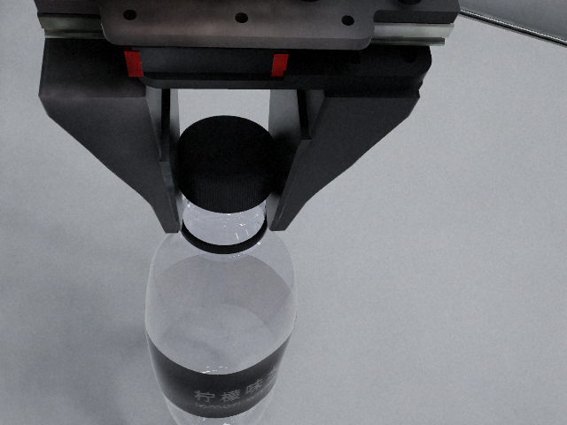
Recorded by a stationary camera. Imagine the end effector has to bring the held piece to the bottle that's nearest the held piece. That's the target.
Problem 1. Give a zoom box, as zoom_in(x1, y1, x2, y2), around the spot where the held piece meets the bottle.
zoom_in(140, 110, 310, 280)
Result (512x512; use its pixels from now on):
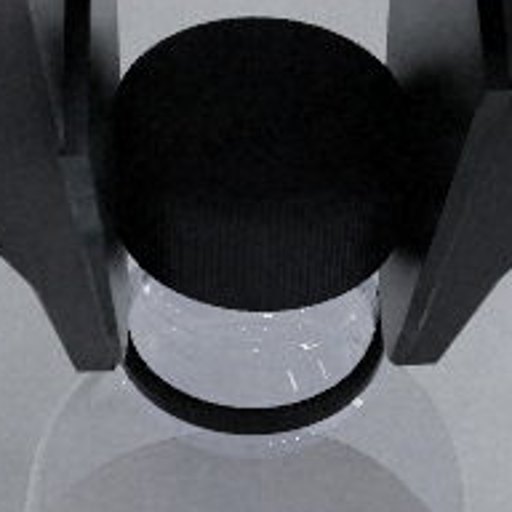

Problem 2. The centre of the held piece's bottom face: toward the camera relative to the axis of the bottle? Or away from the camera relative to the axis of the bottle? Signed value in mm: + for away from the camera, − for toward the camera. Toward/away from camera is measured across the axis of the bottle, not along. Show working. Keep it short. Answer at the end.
Leading end at (259, 207), bottle at (255, 231)
Gap along the axis ≈ 5.4 mm
Pushed straight on, it lands at (258, 243)
Its miss has a component of 12.3 px toward the camera
Scale that way ≈ 6.68 px/mm
Offset = 12.3 / 6.68 = 1.8 mm
Answer: -1.8

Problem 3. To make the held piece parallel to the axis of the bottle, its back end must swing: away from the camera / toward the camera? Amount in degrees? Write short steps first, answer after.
If it were straight, the held piece would be seen about 46° from end-on
It's seen about 46° from end-on
Its back end leans 46 - 46 = 0°
Answer: 0°

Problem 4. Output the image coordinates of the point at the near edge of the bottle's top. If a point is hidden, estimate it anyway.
(252, 317)

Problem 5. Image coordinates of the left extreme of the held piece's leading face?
(113, 201)

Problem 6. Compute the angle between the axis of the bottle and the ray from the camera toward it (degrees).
45°

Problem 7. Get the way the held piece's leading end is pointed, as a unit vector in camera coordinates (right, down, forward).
[-0.09, 0.67, 0.73]

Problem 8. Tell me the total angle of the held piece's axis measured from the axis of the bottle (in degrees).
0°
